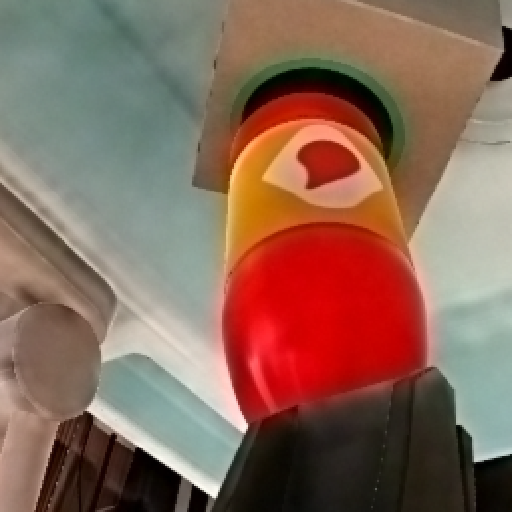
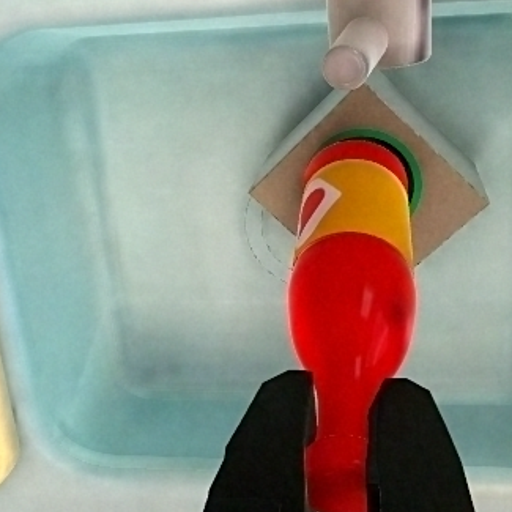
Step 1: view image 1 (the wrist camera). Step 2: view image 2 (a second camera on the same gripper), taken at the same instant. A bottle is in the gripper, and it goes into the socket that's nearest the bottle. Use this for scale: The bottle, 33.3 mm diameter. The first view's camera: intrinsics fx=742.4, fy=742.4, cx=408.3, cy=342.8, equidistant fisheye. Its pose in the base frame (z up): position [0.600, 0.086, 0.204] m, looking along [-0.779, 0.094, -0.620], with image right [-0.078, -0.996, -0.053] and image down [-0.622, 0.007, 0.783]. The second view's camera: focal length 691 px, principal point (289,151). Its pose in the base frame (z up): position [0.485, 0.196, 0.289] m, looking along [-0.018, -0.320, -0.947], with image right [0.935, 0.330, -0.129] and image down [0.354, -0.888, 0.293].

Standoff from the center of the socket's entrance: 4.8 mm
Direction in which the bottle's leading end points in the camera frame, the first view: [-0.16, -0.69, 0.70]
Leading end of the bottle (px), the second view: (355,181)
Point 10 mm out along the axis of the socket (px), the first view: (309,161)
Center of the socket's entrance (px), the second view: (362,185)
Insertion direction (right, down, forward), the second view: [0.13, -0.29, 0.95]
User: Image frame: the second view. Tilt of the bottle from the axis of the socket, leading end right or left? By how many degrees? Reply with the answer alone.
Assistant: 2° left
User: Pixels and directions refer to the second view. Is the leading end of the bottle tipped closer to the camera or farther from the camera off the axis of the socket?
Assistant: Closer
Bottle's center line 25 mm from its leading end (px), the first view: (313,222)
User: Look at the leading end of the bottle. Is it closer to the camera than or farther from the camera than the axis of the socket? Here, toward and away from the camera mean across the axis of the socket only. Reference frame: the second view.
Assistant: Closer
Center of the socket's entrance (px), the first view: (316,133)
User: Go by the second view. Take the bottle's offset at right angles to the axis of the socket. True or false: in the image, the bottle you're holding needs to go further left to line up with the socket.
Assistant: False
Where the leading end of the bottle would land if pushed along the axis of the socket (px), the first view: (309,145)
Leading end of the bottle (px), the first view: (306,158)
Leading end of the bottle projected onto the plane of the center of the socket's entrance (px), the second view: (356,176)
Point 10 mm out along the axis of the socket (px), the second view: (361,196)
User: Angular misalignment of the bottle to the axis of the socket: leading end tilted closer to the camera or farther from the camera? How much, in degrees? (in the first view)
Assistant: 10° farther
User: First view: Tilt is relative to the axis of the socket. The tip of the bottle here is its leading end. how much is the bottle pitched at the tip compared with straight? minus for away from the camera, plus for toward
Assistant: -10°
